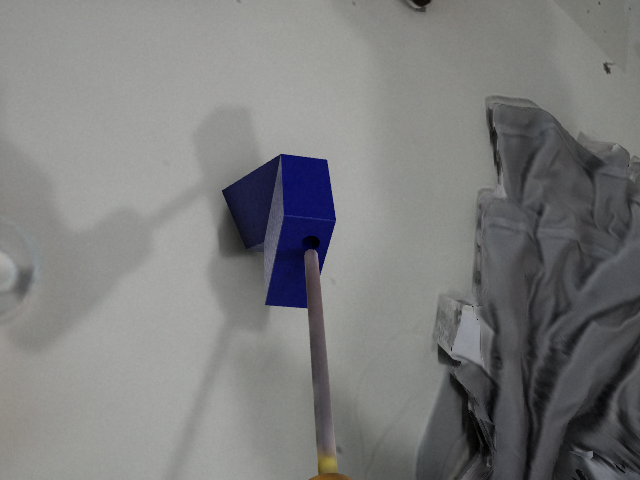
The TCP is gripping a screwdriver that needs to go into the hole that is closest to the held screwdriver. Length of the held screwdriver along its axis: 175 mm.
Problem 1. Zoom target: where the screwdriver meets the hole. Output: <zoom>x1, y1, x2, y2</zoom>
<zoom>260, 230, 370, 340</zoom>
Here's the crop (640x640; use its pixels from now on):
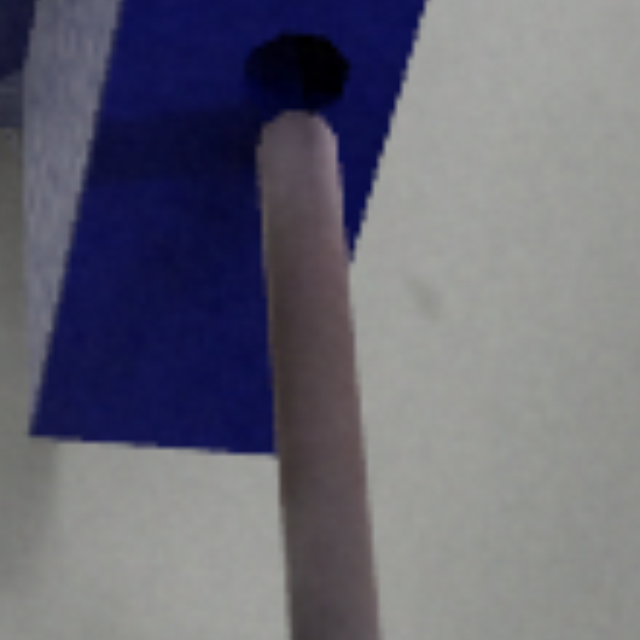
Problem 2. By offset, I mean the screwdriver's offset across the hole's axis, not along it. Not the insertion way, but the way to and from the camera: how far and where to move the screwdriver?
3.2 mm closer to the camera
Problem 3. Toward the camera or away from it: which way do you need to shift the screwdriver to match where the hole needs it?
Toward
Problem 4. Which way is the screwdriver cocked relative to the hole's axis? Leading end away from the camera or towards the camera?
Away
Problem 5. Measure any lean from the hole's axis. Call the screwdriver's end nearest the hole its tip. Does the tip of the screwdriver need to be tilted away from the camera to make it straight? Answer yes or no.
no
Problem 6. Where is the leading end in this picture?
(296, 143)
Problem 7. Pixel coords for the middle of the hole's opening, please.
(295, 75)
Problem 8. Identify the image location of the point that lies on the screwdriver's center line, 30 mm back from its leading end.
(320, 495)
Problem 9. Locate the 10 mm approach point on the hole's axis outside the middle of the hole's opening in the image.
(306, 194)
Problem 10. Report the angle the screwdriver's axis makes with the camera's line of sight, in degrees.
38 deg
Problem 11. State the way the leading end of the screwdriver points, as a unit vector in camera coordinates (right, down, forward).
[-0.05, -0.59, 0.80]
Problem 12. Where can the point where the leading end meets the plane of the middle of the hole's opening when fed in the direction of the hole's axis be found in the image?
(294, 115)
